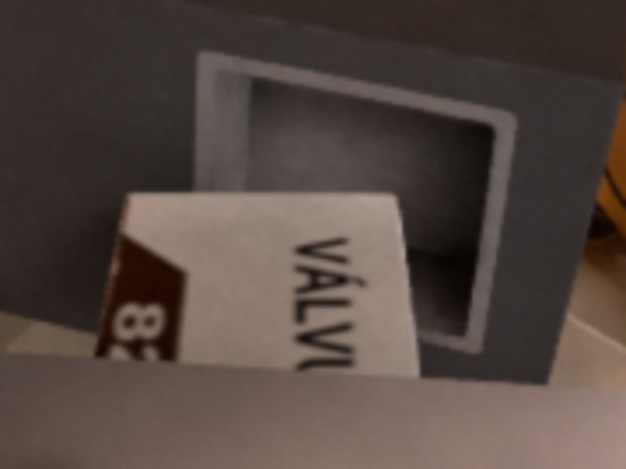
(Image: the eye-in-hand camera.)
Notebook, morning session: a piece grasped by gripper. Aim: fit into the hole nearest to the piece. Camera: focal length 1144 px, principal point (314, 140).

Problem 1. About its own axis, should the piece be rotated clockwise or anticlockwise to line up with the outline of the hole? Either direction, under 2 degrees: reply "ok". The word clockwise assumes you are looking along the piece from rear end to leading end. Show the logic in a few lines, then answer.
Across its leading end, its midline runs from (136, 292) to (403, 291)
Matched to the hole, that would run from (136, 283) to (402, 299)
So it's rolled about 5° anticlockwise
=> Clockwise
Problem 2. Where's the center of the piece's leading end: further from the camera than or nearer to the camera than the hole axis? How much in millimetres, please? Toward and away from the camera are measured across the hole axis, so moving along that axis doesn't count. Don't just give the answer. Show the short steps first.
Leading end at (270, 291), hole at (345, 209)
Gap along the axis ≈ 16.0 mm
Pushed straight in, it lands at (299, 226)
Its miss has a component of 33.5 px further from the camera
Scale that way ≈ 5.34 px/mm
Offset = 33.5 / 5.34 = 6.3 mm
=> Further, 6.3 mm
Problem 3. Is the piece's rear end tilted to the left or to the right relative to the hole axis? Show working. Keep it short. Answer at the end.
Leading end at (270, 291)
10 mm back along its center line: (268, 340)
If it were straight, that would be at (249, 338)
The difference has a component of 18.1 px to the right
At about 7.6 px/mm, that's 18.1 / 7.6 = 2.4 mm
Its rear end leans asin(2.4 / 10) = 14° that way, so its leading end points to the left
=> Right
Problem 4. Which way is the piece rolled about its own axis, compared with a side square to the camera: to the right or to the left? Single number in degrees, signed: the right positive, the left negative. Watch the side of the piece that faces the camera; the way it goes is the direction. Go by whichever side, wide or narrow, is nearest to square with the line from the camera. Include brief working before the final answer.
Across its leading end, its midline runs from (136, 292) to (403, 291)
Square to the camera, that would run from (136, 286) to (402, 296)
So it's rolled about 3° to the left
=> -3
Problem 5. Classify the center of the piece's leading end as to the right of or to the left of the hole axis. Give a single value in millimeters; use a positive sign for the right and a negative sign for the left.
-5.4
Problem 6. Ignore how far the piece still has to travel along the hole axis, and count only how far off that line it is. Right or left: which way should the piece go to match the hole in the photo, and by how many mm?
Right, 5.4 mm
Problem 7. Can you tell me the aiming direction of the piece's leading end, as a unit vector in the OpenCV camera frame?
[-0.01, -0.53, 0.85]
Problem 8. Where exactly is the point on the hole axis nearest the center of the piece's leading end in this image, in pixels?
(319, 275)
